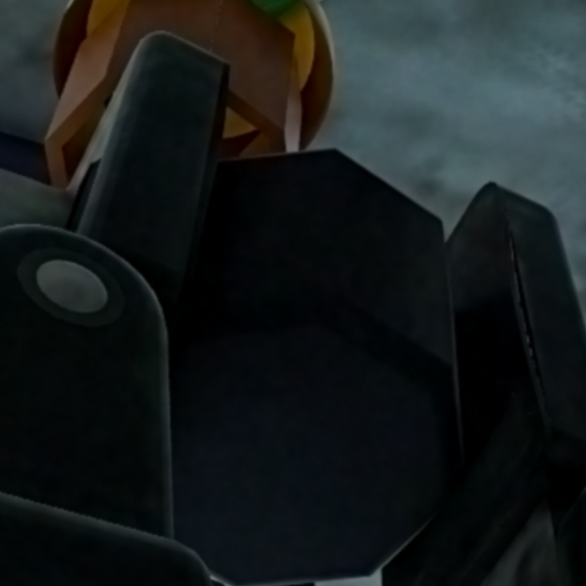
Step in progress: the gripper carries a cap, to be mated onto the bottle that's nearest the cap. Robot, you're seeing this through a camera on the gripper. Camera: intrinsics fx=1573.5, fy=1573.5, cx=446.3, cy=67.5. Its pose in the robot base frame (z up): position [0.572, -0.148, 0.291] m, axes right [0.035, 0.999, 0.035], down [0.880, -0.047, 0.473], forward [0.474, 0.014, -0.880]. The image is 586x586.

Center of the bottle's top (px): [170, 178]
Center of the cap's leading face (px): [292, 279]
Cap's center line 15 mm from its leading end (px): [282, 400]
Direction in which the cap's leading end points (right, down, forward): [-0.04, -0.46, 0.89]
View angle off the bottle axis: 33°
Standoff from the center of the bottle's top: 12.2 mm
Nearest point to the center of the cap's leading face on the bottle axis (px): [152, 260]
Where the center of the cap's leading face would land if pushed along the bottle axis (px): [299, 196]

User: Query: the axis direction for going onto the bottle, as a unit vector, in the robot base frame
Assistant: [0.00, 0.00, -1.00]

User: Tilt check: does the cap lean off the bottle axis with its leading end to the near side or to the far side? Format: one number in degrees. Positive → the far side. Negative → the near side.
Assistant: 1

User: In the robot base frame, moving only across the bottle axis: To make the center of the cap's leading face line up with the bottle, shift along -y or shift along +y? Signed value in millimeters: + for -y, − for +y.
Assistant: 11.0

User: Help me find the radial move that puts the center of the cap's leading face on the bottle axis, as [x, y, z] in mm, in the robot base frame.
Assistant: [-2.5, -11.0, 0.0]

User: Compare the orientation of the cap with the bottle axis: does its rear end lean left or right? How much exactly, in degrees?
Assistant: 0°
